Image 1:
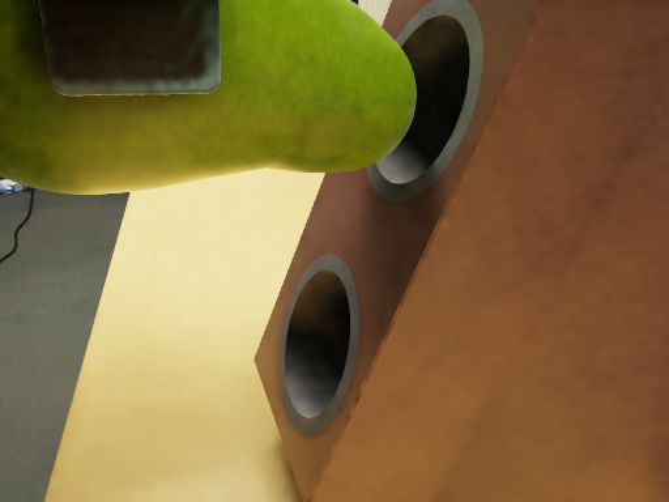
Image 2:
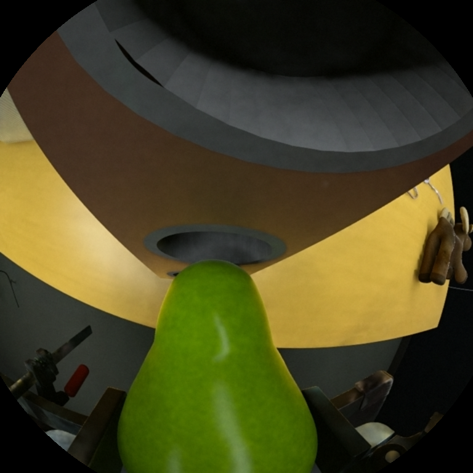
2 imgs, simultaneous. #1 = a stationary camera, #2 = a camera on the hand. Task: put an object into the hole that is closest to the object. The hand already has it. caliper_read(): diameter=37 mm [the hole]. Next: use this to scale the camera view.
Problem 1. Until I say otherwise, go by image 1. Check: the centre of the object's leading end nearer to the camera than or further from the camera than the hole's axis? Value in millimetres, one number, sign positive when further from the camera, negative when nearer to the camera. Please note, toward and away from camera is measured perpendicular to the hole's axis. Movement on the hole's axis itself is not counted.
+0.2
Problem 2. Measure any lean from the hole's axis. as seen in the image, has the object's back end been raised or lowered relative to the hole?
it's been raised.
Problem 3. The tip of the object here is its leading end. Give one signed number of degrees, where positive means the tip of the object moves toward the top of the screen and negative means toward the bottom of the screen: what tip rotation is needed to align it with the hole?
3
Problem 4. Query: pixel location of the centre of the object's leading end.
[400, 118]
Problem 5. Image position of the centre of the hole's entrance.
[416, 100]
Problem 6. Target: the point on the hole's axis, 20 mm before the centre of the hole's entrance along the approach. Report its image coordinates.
[335, 73]
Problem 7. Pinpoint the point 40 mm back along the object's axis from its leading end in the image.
[229, 54]
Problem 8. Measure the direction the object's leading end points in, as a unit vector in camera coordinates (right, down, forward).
[0.86, 0.22, 0.46]
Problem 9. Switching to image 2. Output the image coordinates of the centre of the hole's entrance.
[214, 252]
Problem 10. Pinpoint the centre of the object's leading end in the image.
[214, 262]
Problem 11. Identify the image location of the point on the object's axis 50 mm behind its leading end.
[215, 404]
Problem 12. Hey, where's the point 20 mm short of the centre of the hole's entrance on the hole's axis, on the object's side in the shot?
[212, 315]
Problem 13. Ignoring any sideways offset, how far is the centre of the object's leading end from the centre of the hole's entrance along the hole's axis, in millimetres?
2.3 mm
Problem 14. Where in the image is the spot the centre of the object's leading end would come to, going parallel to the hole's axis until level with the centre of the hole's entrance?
[214, 255]
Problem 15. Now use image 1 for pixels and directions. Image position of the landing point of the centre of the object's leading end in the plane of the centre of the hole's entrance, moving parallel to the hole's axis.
[409, 121]
